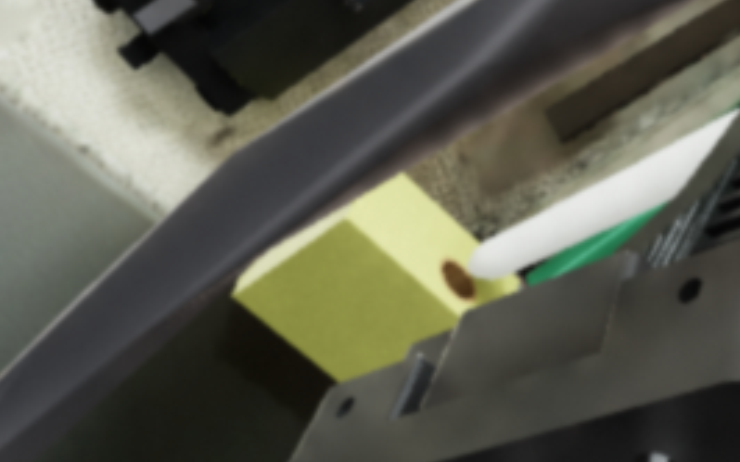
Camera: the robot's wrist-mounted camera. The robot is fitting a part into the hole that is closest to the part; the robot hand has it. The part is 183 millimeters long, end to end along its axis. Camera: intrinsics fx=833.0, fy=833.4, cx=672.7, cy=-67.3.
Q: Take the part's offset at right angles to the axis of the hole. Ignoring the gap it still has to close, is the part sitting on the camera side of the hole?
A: Yes

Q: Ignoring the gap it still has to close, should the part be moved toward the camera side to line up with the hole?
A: No

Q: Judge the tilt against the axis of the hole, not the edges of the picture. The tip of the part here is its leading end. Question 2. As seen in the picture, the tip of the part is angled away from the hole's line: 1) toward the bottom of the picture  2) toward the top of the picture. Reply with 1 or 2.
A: 2
